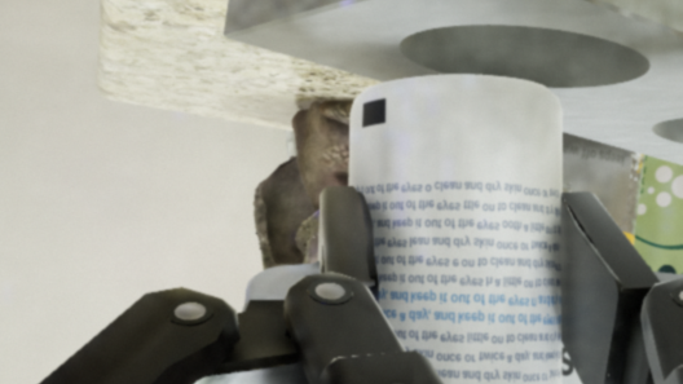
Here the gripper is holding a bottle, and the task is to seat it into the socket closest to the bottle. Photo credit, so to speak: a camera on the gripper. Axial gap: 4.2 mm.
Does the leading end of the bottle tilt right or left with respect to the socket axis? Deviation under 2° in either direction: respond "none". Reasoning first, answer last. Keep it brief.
Leading end at (454, 92)
30 mm back along its center line: (452, 257)
If it were straight, that would be at (432, 256)
The difference has a component of 19.9 px right
At about 5.66 px/mm, that's 19.9 / 5.66 = 3.5 mm
Its tail end leans asin(3.5 / 30) = 7° that way, so its leading end points left
Final answer: left
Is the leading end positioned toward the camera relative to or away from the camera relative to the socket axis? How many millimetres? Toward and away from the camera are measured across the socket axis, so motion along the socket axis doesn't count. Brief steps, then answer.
Leading end at (454, 92), socket at (520, 59)
Gap along the axis ≈ 4.2 mm
Pushed straight in, it lands at (457, 70)
Its miss has a component of 16.5 px away from the camera
Scale that way ≈ 1.35 px/mm
Offset = 16.5 / 1.35 = 12.2 mm
Final answer: away, 12.2 mm
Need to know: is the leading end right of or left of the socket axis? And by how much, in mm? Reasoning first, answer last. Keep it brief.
Leading end at (454, 92), socket at (520, 59)
Gap along the axis ≈ 4.2 mm
Pushed straight in, it lands at (457, 70)
Its miss has a component of 61.0 px left
Scale that way ≈ 5.85 px/mm
Offset = 61.0 / 5.85 = 10.4 mm
Final answer: left, 10.4 mm
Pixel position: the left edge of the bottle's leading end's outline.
(356, 94)
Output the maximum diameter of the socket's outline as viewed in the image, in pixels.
251 px
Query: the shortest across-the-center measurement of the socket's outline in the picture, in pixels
60 px
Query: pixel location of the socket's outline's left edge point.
(399, 48)
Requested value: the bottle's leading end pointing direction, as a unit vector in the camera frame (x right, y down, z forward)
[0.03, -1.00, 0.08]
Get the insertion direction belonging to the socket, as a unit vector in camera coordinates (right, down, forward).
[0.14, -0.99, 0.06]
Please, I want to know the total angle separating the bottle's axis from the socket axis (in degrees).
7°
